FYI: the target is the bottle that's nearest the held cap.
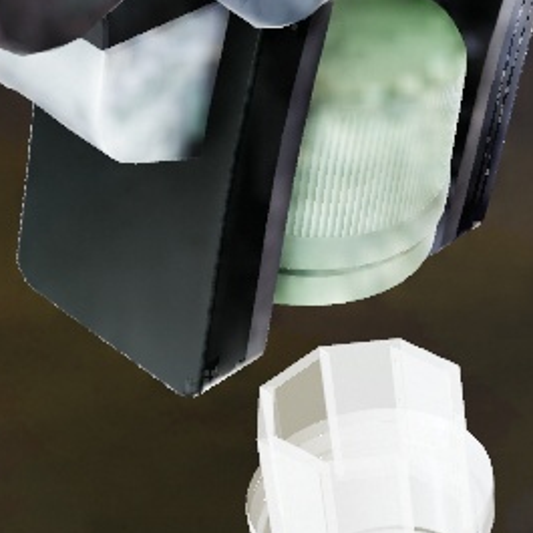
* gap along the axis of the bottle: 21.9 mm
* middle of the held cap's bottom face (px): (294, 217)
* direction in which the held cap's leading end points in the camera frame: [-0.22, 0.82, 0.53]
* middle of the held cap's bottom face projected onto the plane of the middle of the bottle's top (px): (319, 410)

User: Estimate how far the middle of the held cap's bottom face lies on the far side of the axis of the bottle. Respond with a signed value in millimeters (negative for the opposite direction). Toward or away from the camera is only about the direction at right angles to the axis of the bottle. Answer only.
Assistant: -0.4
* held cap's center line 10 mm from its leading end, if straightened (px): (281, 119)
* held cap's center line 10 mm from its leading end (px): (306, 124)
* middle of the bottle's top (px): (361, 401)

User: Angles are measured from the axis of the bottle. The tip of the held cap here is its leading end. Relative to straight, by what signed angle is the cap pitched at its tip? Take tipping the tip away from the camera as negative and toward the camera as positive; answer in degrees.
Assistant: -5.7°

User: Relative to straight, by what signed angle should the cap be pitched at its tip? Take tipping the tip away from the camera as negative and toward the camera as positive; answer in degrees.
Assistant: +5.7°

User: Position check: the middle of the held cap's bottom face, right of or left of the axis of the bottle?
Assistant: left
